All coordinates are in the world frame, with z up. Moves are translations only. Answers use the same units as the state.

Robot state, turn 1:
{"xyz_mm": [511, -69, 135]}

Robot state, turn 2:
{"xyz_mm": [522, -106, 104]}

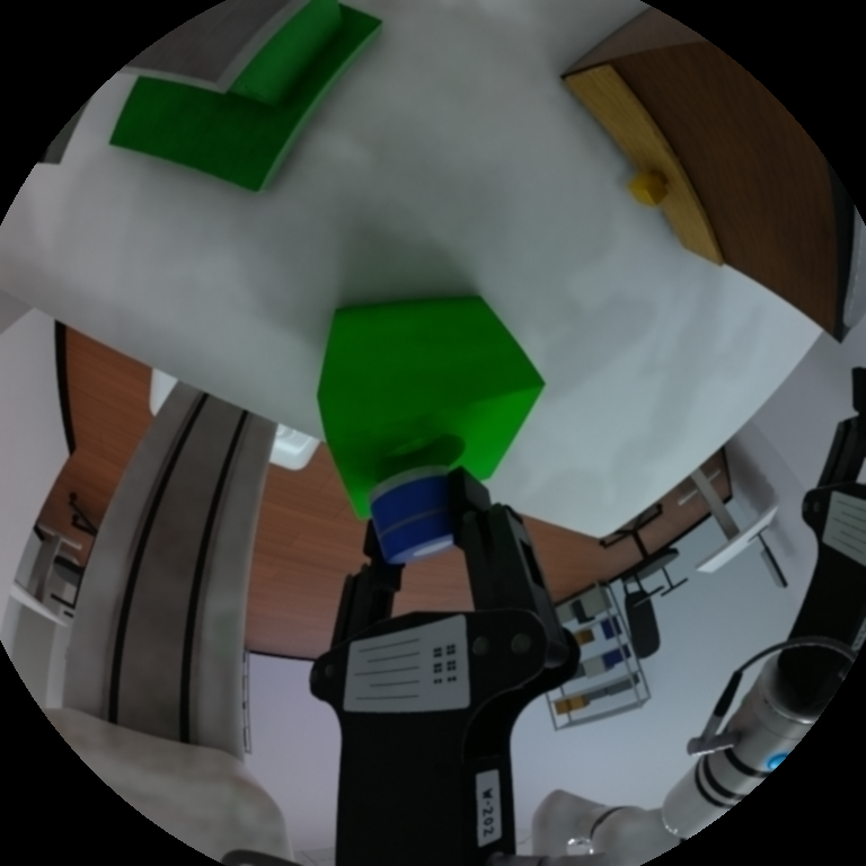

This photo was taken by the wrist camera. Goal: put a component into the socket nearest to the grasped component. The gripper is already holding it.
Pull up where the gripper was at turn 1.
[511, -69, 135]
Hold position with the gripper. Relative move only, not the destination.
[0, 0, 0]
